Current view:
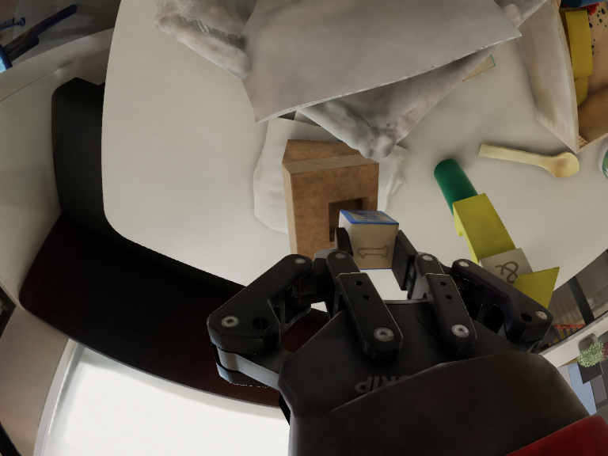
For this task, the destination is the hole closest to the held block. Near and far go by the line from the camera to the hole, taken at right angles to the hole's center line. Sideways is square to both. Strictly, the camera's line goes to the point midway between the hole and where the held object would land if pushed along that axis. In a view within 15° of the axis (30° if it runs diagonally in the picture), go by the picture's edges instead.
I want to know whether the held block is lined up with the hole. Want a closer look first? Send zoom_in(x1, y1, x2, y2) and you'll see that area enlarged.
zoom_in(310, 180, 430, 300)
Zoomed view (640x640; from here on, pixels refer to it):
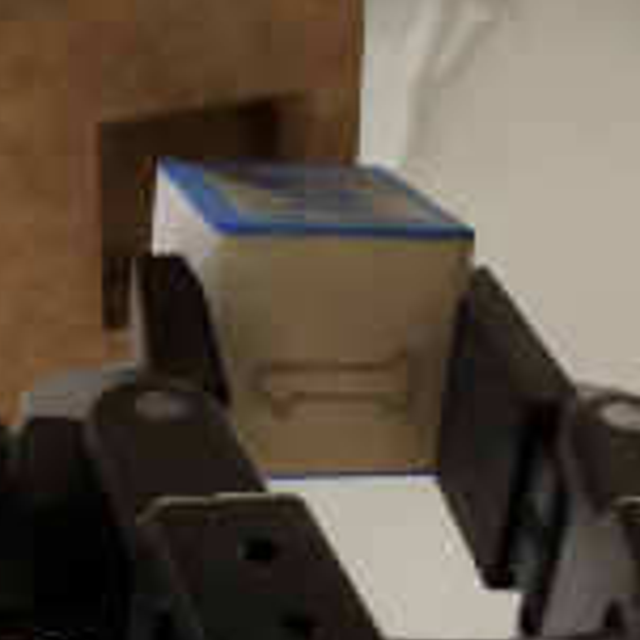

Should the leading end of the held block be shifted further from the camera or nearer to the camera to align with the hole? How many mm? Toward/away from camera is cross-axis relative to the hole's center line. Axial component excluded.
nearer, 2.4 mm

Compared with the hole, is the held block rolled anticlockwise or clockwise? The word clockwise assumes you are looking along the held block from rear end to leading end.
clockwise

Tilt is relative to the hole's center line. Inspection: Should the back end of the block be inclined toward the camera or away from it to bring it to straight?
The back end should be inclined 14° away from the camera.

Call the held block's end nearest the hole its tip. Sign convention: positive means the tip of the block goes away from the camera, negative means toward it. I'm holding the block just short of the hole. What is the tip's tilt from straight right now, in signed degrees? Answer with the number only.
14
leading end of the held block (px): (261, 274)
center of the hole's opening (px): (209, 212)
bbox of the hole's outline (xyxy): [97, 88, 316, 333]
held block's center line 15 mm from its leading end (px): (296, 313)
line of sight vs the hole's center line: 35 degrees
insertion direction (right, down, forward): [-0.26, -0.44, 0.86]
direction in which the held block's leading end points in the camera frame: [-0.09, -0.30, 0.95]
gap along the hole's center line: 14.8 mm
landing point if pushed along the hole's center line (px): (215, 226)
